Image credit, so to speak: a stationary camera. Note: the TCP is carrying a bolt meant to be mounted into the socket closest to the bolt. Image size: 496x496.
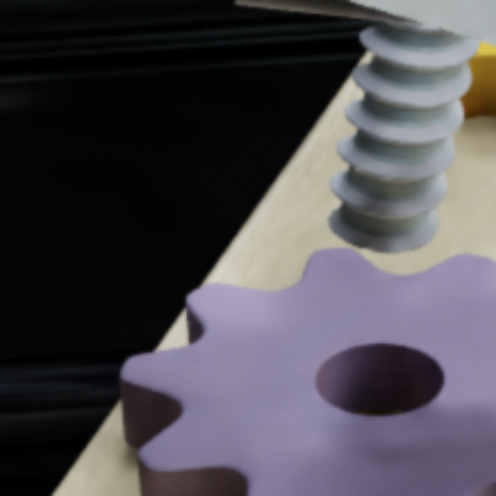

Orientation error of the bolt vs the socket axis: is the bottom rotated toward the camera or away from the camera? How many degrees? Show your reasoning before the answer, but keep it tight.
If it were straight, the bolt would be seen about 59° from end-on
It's seen about 62° from end-on
Its back end leans 62 - 59 = 3° away from the camera, so its bottom points toward the camera
=> toward, 3°
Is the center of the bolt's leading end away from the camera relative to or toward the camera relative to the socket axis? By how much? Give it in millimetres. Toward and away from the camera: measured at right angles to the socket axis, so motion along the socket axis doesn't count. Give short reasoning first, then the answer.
Bottom at (381, 231), socket at (379, 378)
Gap along the axis ≈ 19.9 mm
Pushed straight in, it lands at (385, 399)
Its miss has a component of 21.8 px toward the camera
Scale that way ≈ 5.5 px/mm
Offset = 21.8 / 5.5 = 4.0 mm
=> toward, 4.0 mm
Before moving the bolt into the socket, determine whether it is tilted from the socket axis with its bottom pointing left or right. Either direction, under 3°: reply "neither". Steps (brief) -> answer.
Bottom at (381, 231)
20 mm back along its center line: (419, 51)
If it were straight, that would be at (376, 51)
The difference has a component of 43.2 px right
At about 10.43 px/mm, that's 43.2 / 10.43 = 4.1 mm
Its back end leans asin(4.1 / 20) = 12° that way, so its bottom points left
=> left
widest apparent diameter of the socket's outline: 127 px
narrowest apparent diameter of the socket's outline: 71 px
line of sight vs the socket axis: 56°
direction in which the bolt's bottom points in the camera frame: [-0.17, 0.90, 0.40]
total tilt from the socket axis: 12°
